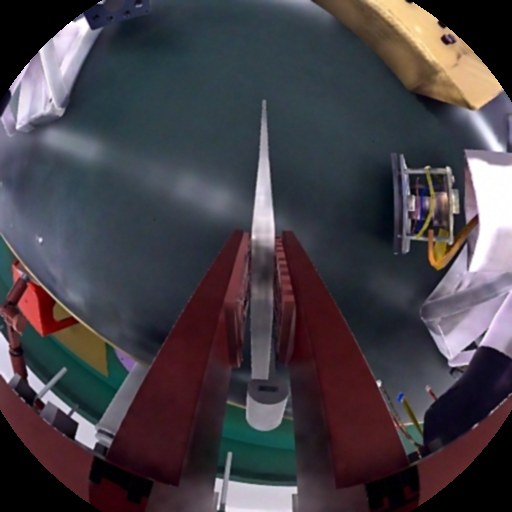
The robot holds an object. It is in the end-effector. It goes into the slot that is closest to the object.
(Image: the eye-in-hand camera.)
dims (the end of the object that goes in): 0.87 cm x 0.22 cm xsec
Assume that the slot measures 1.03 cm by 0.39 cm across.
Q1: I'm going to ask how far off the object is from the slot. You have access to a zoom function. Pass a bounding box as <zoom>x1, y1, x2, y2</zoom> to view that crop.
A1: <zoom>200, 340, 300, 440</zoom>
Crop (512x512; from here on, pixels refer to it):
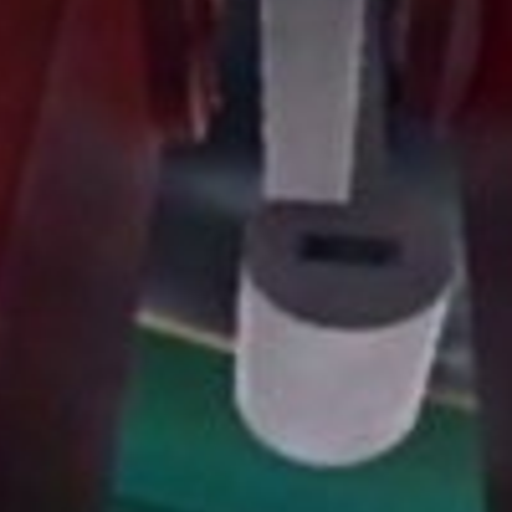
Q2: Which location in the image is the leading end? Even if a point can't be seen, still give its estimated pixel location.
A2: (307, 193)
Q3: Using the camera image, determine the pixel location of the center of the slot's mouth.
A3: (349, 249)
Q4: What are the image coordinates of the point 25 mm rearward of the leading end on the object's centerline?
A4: (314, 17)
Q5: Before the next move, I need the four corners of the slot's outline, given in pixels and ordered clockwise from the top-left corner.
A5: (304, 233), (396, 240), (395, 265), (301, 258)
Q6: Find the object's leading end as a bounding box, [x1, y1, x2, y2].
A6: [265, 183, 348, 202]
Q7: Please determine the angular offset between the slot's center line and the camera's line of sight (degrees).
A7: 39 deg
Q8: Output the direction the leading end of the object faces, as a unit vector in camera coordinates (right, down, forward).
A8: [-0.02, 0.96, 0.28]
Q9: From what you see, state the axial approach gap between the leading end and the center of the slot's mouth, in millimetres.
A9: 12.6 mm
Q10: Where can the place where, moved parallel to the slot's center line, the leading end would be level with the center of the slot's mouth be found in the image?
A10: (300, 264)
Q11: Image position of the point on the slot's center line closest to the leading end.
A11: (359, 178)
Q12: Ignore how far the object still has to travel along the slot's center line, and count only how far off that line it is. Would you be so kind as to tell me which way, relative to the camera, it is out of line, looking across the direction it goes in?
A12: Toward the camera
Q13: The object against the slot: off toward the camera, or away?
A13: toward the camera
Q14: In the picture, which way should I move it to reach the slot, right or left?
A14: right
